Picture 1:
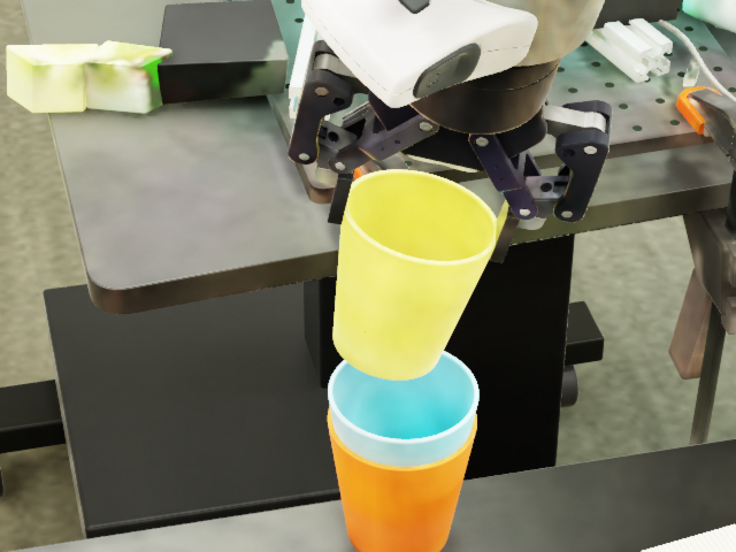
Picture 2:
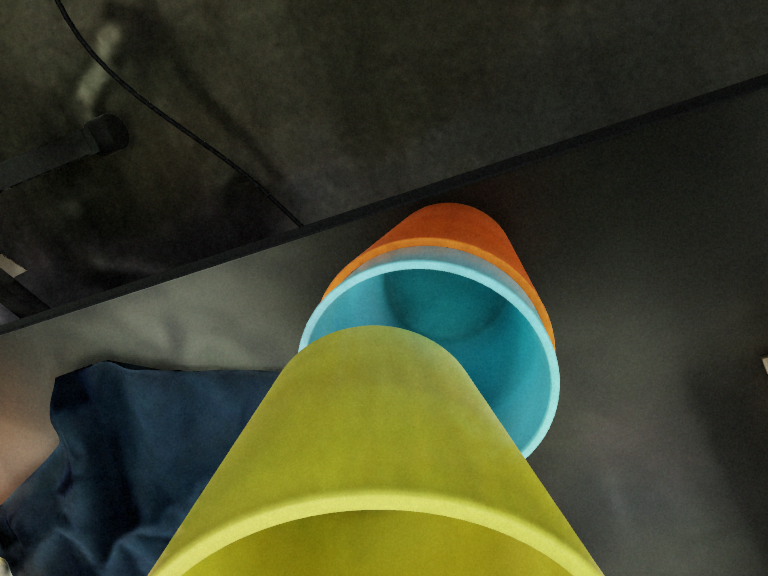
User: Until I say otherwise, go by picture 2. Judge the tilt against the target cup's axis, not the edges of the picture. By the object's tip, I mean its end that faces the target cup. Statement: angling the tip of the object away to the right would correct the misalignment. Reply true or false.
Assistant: true

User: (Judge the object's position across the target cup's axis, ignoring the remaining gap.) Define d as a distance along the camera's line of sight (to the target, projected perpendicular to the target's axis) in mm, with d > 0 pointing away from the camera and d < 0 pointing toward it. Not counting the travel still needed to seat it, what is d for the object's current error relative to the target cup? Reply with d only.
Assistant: -1.0

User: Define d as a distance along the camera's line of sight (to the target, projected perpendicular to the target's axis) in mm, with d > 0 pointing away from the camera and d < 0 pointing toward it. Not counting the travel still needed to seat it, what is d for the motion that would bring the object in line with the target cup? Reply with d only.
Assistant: 1.0

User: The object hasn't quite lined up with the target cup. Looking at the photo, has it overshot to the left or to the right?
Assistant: It has overshot to the left.

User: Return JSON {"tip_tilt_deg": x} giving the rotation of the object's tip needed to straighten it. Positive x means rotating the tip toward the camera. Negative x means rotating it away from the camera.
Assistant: {"tip_tilt_deg": 6}
